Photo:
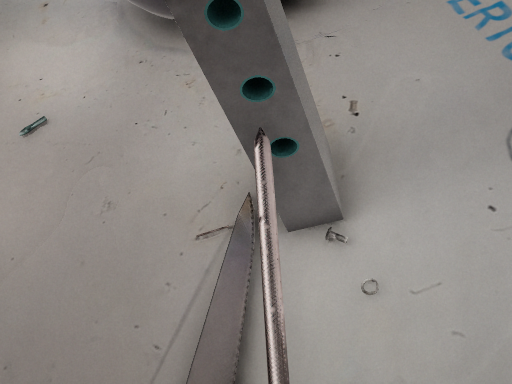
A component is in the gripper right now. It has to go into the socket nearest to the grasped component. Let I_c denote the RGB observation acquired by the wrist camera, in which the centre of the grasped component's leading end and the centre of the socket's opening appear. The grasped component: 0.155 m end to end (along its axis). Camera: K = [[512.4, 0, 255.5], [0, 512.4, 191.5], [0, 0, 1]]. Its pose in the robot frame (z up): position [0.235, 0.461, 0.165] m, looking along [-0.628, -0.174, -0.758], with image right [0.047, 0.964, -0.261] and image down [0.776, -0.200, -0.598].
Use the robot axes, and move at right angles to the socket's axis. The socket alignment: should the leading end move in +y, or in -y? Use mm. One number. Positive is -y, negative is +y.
0
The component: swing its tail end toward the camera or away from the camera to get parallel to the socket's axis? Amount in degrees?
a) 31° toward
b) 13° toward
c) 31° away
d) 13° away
b
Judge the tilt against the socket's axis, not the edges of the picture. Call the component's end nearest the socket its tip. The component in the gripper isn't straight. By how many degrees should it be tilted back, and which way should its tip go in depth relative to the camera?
13°, tip away from the camera
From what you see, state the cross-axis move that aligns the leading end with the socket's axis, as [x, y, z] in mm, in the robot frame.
[0.0, 0.4, 2.1]
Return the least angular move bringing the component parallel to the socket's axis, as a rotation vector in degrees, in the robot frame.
[0, -13, 3]
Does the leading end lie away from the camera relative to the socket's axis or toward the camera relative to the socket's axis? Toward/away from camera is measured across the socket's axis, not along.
away
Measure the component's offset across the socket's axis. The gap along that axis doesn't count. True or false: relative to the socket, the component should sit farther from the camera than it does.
False
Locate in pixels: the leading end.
(260, 128)
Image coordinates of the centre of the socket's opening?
(257, 89)
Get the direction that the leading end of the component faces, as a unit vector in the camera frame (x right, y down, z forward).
[-0.05, -0.90, 0.43]
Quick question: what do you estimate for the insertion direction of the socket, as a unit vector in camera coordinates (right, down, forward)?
[-0.05, -0.78, 0.63]
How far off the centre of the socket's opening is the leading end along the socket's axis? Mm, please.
14 mm
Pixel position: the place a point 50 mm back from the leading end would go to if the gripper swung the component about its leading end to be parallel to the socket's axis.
(273, 296)
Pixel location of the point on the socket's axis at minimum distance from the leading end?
(260, 122)
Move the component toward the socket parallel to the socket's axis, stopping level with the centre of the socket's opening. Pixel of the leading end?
(258, 95)
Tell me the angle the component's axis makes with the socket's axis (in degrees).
13°
